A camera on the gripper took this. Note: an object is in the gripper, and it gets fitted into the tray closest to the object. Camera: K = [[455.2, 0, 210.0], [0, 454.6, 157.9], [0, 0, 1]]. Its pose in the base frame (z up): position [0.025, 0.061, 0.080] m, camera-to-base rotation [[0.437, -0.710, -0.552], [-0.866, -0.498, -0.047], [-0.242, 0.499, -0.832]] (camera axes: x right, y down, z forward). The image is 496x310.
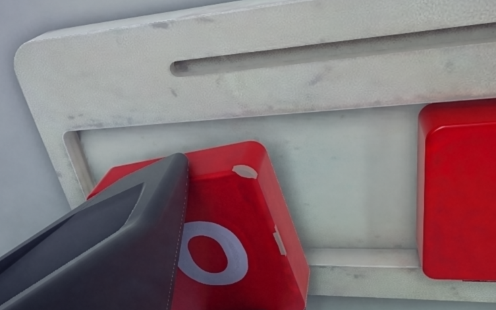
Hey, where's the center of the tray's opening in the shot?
(239, 197)
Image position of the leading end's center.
(208, 222)
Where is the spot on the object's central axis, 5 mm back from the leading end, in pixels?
(201, 240)
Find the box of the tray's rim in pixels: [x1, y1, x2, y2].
[59, 101, 437, 268]
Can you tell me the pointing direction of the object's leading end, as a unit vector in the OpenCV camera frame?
[0.26, -0.52, 0.81]
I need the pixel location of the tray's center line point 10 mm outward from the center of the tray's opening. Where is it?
(229, 229)
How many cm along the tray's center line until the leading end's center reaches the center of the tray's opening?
0.62 cm
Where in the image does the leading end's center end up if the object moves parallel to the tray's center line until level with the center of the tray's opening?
(216, 203)
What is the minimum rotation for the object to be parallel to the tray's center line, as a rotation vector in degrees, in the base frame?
[0, 2, 0]
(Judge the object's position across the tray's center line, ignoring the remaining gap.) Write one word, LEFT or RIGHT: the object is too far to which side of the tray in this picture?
LEFT
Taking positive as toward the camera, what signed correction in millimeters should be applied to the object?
+3.5 mm
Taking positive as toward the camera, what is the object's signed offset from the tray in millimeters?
-3.5 mm
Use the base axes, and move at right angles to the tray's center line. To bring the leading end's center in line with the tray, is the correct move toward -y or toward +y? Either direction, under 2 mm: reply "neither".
-y
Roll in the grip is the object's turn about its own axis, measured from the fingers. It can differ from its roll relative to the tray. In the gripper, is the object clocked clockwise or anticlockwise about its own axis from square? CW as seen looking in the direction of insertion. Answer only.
Clockwise
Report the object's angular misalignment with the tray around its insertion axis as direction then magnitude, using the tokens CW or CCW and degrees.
CCW 9
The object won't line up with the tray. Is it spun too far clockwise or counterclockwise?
It's spun 9° too far counterclockwise.
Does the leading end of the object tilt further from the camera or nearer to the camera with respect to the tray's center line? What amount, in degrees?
2° nearer
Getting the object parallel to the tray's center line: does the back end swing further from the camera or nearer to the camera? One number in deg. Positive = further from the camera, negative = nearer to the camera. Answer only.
-2
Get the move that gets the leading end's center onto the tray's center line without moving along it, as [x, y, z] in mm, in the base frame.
[4.2, -3.2, 0.0]
